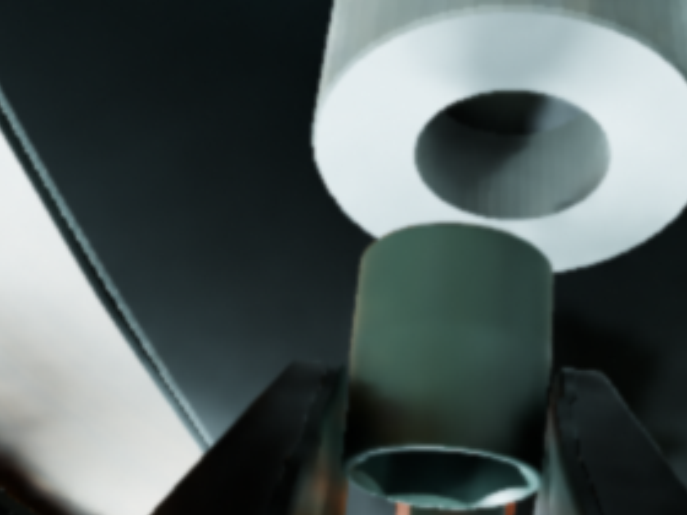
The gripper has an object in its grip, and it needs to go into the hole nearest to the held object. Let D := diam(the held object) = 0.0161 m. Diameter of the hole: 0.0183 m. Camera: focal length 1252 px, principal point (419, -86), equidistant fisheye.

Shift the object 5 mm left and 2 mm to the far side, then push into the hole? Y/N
No. That move goes the wrong way. Tilt the object's rear end 9° to the near side, pivoting on its leading end. Move the object 5 mm right and 2 mm to the far side. Then push it straight in.
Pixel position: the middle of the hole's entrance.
(512, 158)
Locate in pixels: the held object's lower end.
(457, 265)
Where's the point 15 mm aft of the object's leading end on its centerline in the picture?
(445, 432)
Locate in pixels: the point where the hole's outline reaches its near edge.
(515, 89)
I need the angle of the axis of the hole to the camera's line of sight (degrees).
48°
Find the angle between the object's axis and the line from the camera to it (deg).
62°
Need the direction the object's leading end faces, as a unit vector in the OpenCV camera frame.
[0.08, -0.72, 0.69]
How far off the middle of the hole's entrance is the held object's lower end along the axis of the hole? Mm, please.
14 mm
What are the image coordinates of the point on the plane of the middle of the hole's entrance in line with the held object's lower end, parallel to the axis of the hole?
(463, 139)
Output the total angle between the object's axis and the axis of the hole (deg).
9°
